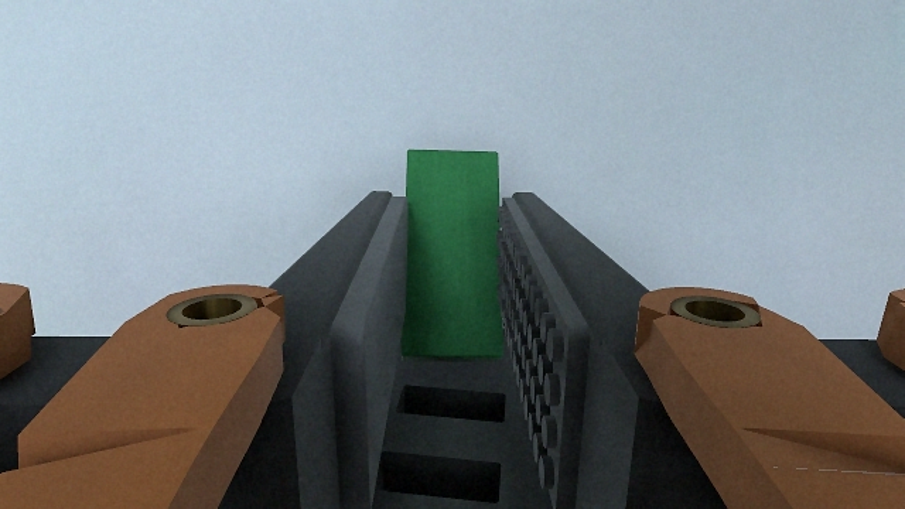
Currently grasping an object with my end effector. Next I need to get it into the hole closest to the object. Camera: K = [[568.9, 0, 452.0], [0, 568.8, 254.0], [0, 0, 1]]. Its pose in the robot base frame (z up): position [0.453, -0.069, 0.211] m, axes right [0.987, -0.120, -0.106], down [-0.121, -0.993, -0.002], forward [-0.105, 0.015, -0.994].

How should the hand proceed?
Swing the object's back end 42° closer to the camera, pivoting on its leading end. Twist it 10° clockwise, as seen from its back end. Move the object 0.6 cm closer to the camera. Then slide it straight in.
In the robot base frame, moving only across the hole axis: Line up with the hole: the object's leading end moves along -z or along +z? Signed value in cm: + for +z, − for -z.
0.5
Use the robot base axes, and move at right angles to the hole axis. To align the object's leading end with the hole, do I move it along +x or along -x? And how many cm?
0.0 cm
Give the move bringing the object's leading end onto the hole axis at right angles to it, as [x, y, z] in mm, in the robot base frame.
[0.4, -2.5, 5.4]
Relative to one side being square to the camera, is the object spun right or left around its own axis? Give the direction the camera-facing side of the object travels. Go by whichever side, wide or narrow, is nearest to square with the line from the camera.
Right
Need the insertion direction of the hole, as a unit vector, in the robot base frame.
[-0.17, -0.90, -0.41]
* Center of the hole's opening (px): (451, 402)
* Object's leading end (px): (451, 359)
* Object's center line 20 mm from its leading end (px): (451, 258)
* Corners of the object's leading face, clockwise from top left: (400, 356), (503, 357), (498, 362), (402, 361)
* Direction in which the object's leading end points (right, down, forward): [0.00, 0.95, -0.30]
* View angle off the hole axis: 51°
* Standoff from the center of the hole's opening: 0.5 cm
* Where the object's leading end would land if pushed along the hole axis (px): (451, 383)
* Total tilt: 42°
